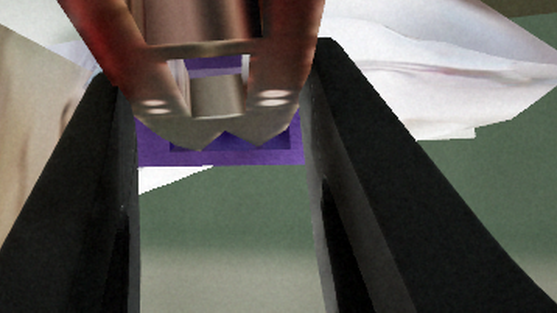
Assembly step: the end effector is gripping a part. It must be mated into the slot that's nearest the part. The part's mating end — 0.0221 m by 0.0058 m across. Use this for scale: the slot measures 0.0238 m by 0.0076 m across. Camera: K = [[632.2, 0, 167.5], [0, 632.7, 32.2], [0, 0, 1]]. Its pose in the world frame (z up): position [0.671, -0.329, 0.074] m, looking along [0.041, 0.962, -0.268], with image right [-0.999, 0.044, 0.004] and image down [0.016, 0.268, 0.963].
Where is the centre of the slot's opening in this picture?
(228, 131)

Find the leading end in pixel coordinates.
(226, 134)

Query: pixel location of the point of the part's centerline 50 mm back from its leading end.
(212, 62)

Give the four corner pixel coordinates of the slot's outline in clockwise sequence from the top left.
(167, 114), (288, 110), (290, 149), (170, 152)

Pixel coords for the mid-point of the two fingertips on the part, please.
(214, 85)

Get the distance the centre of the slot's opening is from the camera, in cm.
12.7 cm

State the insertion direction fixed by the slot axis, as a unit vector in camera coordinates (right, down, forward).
[0.18, -0.06, 0.98]

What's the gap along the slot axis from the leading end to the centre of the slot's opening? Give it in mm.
Unclear when looking along the axis: roughly 0 to 10 mm. A side view would settle it.

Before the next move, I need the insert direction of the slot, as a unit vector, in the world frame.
[-0.14, 0.94, -0.32]

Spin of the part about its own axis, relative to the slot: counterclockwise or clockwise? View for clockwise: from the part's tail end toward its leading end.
counterclockwise

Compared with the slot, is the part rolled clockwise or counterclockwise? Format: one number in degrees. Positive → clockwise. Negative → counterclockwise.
-3

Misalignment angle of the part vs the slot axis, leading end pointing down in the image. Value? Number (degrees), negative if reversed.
22

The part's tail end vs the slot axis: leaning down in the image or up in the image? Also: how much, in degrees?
up, 22°

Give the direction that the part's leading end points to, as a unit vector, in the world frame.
[-0.08, 1.00, 0.06]

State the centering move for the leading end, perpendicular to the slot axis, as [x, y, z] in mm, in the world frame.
[0.0, 0.1, 0.2]

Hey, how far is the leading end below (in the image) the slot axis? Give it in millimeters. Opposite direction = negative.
-0.2

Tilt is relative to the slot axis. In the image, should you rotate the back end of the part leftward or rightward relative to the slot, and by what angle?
Leftward, 3°

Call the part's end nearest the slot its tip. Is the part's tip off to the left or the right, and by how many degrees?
The left, 3°

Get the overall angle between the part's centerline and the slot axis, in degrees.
22°
